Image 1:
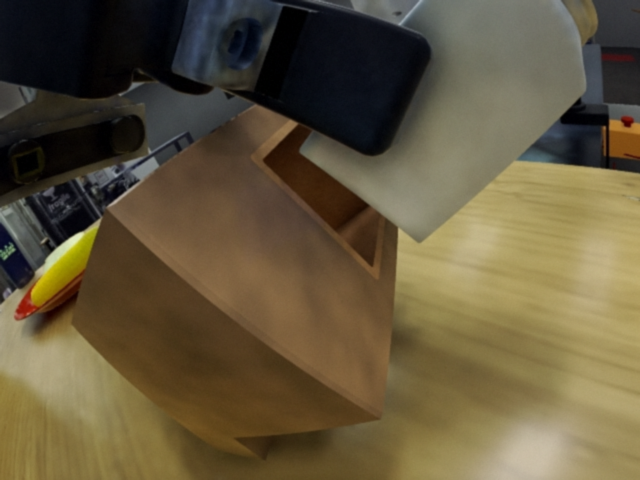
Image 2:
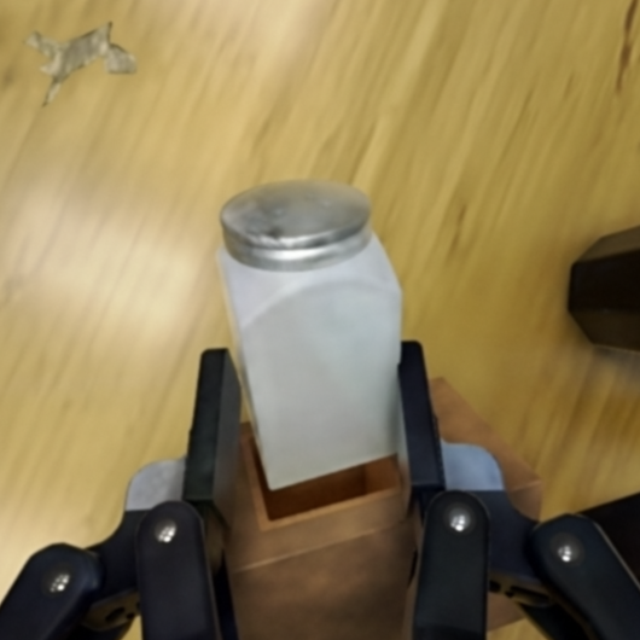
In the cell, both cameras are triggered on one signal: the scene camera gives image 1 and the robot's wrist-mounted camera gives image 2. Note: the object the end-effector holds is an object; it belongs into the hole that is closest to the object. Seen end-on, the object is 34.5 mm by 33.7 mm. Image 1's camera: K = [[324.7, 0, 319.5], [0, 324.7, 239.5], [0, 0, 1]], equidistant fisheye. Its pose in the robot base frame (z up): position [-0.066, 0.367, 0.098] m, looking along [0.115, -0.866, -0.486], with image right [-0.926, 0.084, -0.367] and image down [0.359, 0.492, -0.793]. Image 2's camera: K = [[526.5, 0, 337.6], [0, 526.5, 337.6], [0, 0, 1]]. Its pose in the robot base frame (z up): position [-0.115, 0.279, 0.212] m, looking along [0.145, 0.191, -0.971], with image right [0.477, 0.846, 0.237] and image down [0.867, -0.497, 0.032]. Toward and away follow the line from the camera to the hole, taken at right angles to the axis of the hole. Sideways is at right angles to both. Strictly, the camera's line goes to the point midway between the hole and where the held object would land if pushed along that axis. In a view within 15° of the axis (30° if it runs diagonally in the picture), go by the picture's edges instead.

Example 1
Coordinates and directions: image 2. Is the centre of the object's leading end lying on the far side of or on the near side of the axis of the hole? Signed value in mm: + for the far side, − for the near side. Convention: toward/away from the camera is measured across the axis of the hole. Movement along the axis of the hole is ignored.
+2.5
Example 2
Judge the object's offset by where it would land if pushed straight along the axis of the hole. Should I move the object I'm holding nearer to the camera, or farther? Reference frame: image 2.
I should move it nearer.
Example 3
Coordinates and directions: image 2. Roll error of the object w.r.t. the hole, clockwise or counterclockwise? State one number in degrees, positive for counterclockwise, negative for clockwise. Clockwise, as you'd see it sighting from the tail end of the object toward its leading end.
+1
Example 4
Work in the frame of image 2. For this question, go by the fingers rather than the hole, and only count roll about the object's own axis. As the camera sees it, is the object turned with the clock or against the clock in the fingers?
against
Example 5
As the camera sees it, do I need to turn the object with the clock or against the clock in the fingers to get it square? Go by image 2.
with
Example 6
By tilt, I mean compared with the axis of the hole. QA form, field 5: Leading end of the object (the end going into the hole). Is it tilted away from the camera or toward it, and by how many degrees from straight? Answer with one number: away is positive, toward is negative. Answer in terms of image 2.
9°
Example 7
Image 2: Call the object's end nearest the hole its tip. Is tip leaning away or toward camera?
away
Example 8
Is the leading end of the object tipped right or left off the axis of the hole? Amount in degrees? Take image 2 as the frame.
left, 1°
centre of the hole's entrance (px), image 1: (335, 181)
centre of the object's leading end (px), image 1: (367, 169)
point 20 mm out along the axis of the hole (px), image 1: (393, 135)
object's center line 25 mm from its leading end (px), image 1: (434, 96)
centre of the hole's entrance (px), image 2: (320, 459)
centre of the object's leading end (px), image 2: (317, 427)
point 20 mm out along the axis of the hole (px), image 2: (314, 400)
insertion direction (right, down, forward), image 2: [0.07, 0.89, 0.45]
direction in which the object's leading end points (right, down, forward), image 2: [0.05, 0.81, 0.59]
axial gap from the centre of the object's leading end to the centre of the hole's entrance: 9.2 mm
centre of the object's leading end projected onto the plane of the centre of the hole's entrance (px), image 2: (320, 453)
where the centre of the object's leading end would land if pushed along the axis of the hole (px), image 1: (341, 189)
